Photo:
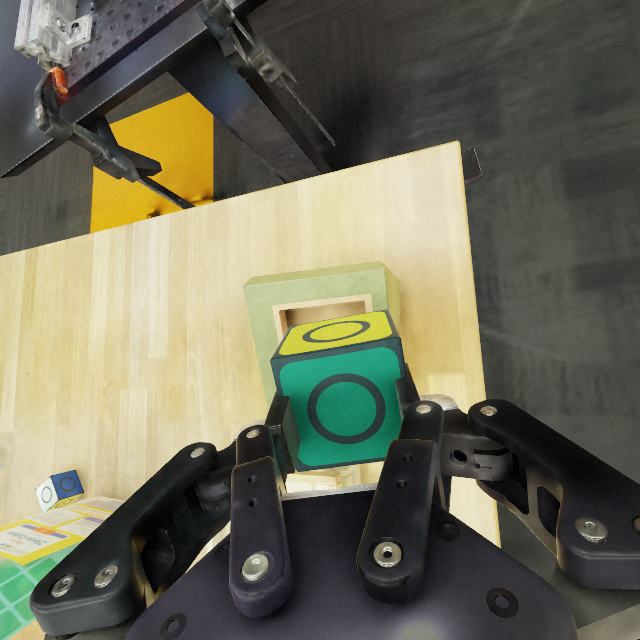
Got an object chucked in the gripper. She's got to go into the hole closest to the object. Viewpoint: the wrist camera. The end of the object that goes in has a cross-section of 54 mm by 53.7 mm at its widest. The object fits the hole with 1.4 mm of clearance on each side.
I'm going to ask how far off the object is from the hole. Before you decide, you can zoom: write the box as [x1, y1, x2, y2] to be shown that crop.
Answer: [230, 170, 490, 430]
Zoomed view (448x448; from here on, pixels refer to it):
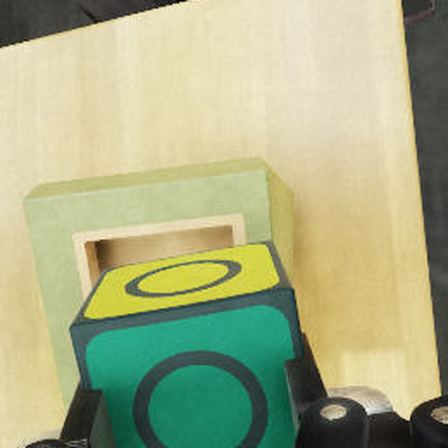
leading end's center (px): (202, 334)
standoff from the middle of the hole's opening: 45.7 mm
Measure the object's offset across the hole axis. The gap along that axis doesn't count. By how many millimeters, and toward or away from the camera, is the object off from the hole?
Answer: 8.5 mm toward the camera.
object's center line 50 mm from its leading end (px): (198, 403)
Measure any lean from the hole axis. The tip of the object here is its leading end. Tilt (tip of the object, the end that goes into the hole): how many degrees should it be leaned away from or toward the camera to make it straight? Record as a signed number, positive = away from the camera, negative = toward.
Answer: -5°
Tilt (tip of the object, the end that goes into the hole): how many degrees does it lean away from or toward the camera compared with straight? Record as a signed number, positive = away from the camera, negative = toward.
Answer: 5°
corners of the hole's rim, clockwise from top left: (83, 241), (234, 224), (248, 360), (107, 374)
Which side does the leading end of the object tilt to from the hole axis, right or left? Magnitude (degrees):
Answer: right, 2°
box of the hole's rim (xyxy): [83, 224, 248, 374]
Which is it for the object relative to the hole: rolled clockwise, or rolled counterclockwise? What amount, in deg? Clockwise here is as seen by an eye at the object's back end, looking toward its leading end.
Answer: counterclockwise, 4°
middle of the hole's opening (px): (167, 302)
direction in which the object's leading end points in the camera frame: [0.09, -0.23, 0.97]
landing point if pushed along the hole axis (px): (200, 283)
